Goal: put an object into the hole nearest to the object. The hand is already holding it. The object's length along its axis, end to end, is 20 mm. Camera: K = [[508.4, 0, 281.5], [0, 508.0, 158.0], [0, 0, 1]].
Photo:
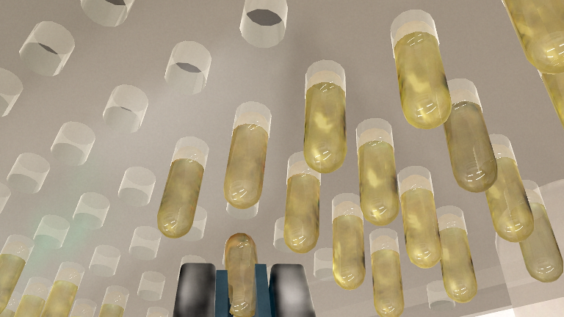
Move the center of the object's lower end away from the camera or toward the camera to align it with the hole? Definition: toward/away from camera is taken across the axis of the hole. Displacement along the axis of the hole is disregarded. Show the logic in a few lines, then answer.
Leading end at (239, 238), hole at (241, 210)
Gap along the axis ≈ 5.2 mm
Pushed straight in, it lands at (242, 216)
Its miss has a component of 5.8 px away from the camera
Scale that way ≈ 2.82 px/mm
Offset = 5.8 / 2.82 = 2.1 mm
Answer: toward
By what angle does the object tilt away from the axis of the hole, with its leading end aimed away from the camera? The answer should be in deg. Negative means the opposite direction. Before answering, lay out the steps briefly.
If it were straight, the object would be seen about 58° from end-on
It's seen about 40° from end-on
Its tail end leans 58 - 40 = 18° toward the camera, so its leading end points away from the camera
Answer: +18
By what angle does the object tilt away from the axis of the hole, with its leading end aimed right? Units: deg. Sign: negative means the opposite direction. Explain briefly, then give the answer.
Leading end at (239, 238)
10 mm back along its center line: (242, 273)
If it were straight, that would be at (233, 283)
The difference has a component of 7.1 px right
At about 5.45 px/mm, that's 7.1 / 5.45 = 1.3 mm
Its tail end leans asin(1.3 / 10) = 7° that way, so its leading end points left
Answer: -7
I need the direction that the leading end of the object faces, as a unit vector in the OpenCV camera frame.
[-0.11, -0.52, 0.85]
